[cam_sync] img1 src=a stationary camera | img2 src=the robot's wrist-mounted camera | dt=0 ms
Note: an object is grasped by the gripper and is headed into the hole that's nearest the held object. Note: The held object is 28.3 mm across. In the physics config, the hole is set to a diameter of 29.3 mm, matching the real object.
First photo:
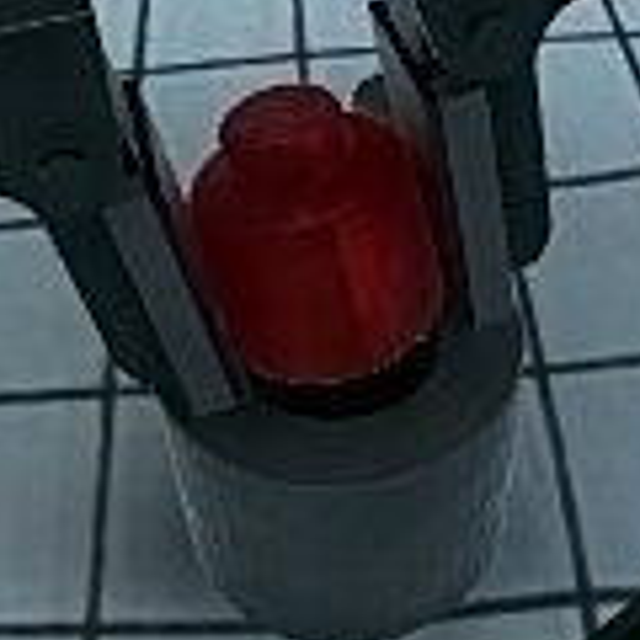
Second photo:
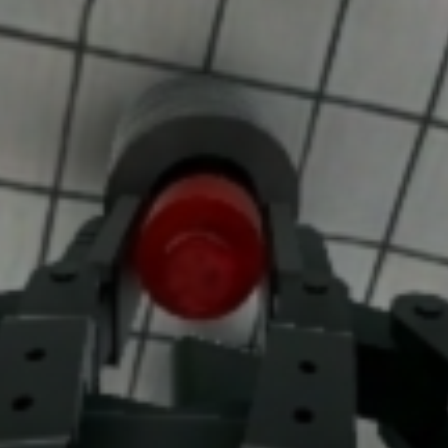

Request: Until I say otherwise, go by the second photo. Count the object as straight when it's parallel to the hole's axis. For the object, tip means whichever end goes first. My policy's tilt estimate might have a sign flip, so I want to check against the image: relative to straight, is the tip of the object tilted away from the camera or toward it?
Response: The tip is tilted away from the camera.
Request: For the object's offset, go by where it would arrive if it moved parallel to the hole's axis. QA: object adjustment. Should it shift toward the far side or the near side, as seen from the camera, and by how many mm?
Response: Near side, 2.6 mm
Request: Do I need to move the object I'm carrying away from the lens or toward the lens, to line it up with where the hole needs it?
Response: I need to move it toward the lens.
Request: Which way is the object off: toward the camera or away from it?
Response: Away from the camera, 2.6 mm.
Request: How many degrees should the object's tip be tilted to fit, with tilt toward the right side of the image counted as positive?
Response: -6.1°
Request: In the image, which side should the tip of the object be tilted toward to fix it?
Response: Left
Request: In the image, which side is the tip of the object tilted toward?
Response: Right
